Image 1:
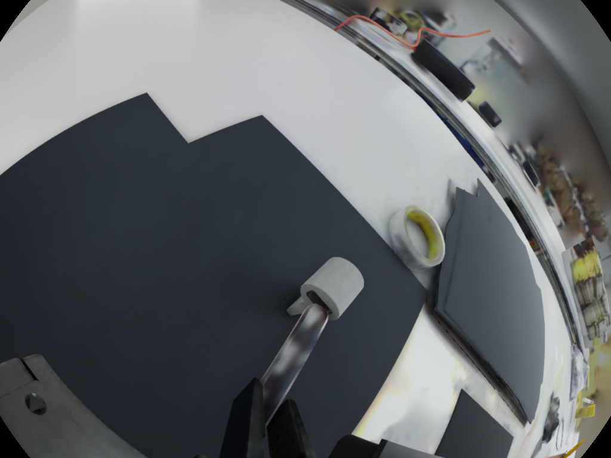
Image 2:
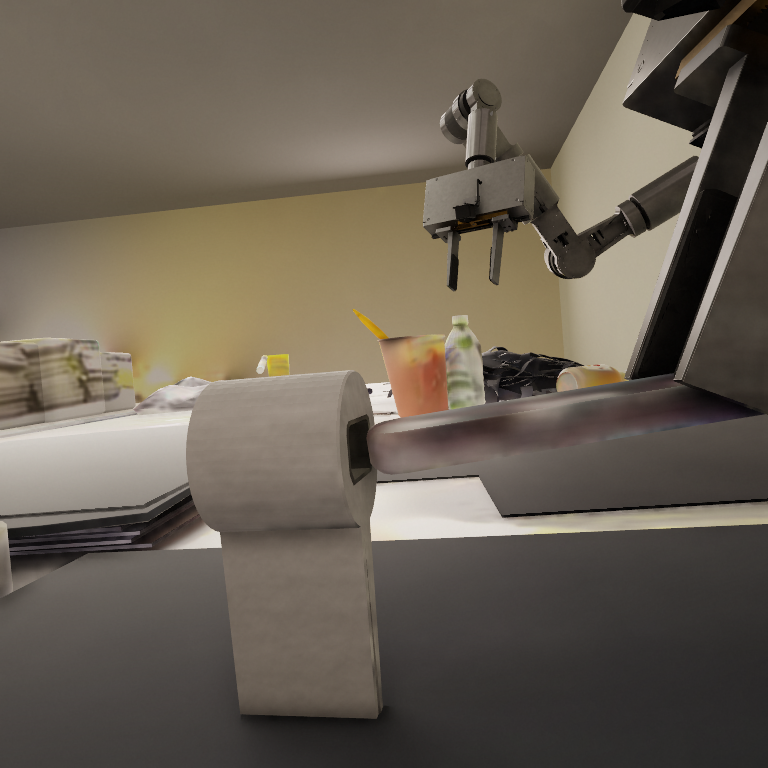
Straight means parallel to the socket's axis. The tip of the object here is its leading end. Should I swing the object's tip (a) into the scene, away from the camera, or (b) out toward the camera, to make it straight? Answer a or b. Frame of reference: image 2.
a
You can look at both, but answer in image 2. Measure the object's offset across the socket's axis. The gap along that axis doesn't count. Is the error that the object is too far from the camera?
Yes
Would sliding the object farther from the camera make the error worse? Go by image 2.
Yes
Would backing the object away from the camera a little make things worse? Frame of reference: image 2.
Yes
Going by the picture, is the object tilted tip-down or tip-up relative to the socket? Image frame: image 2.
tip-down
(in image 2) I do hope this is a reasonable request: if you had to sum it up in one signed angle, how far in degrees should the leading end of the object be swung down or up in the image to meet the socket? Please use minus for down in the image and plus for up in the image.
+6°
